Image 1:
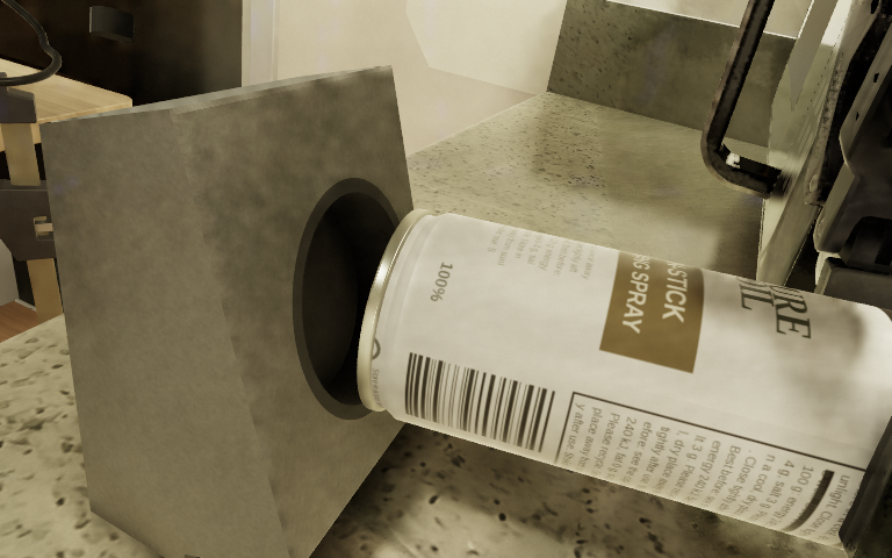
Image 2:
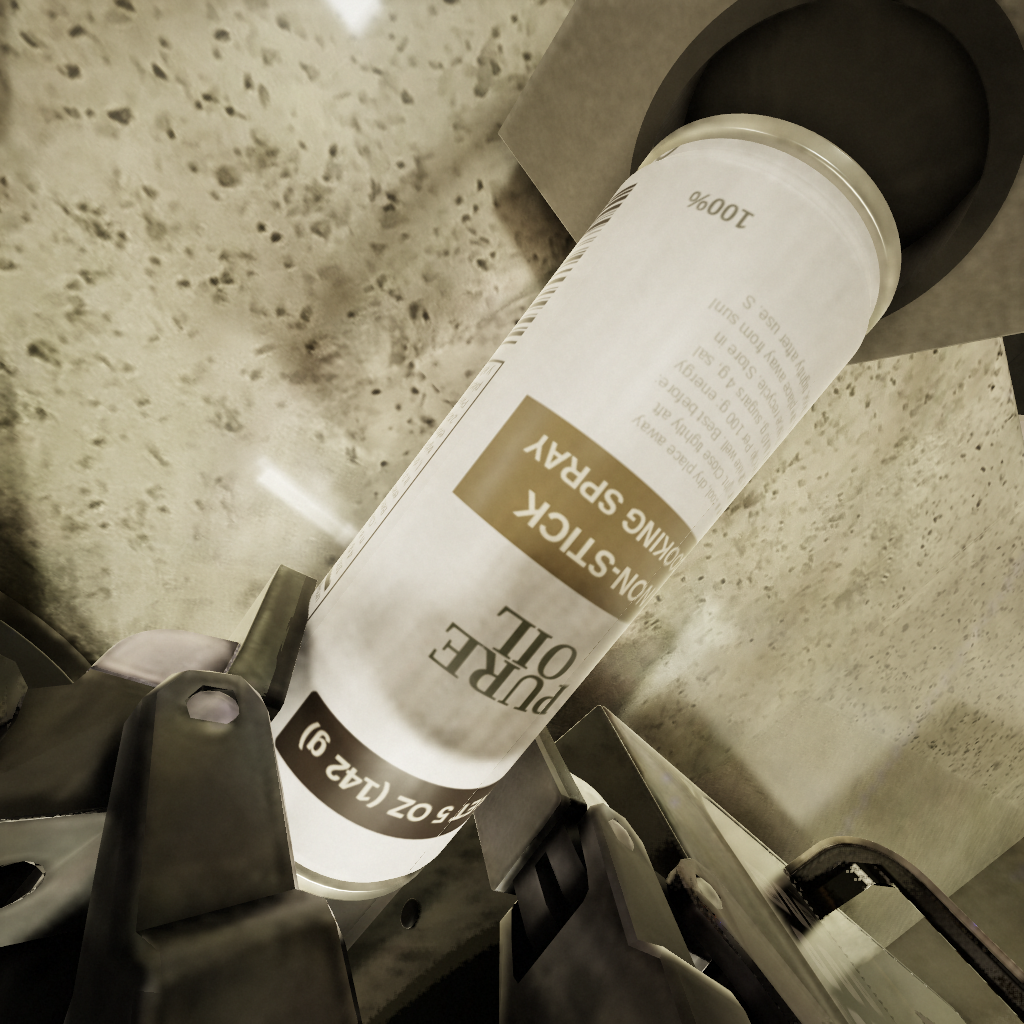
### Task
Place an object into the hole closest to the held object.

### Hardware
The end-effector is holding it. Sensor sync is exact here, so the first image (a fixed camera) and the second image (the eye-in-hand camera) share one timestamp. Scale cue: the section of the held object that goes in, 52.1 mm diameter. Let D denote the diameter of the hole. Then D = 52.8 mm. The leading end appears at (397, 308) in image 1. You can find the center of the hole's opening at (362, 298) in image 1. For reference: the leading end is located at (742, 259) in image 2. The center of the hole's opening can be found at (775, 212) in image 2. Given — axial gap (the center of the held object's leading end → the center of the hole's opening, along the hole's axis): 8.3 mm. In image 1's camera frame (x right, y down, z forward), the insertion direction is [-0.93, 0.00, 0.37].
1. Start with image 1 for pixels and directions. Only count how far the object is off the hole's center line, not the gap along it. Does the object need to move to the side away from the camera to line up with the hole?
No
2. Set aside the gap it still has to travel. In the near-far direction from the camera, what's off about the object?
It's too far from the camera.
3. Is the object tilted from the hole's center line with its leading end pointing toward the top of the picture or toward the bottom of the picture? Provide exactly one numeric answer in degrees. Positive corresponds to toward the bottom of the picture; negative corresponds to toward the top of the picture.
-13
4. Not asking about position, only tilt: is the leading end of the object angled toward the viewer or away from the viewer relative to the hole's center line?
toward
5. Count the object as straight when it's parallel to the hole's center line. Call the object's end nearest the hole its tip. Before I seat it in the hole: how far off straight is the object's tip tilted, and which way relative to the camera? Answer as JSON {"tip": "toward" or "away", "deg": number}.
{"tip": "toward", "deg": 10}
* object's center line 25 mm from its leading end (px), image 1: (493, 333)
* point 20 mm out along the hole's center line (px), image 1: (435, 299)
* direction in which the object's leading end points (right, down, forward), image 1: [-0.95, -0.23, 0.20]
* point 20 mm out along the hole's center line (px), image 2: (726, 286)
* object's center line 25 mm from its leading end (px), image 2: (658, 365)
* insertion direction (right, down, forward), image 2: [0.56, -0.80, 0.21]
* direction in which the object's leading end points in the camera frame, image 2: [0.62, -0.78, -0.07]
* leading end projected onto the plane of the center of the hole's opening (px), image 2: (761, 230)
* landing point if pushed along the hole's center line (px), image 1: (367, 307)
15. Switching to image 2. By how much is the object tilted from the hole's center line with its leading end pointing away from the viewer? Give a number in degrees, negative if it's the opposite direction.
-15
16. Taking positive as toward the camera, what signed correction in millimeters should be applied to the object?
+4 mm
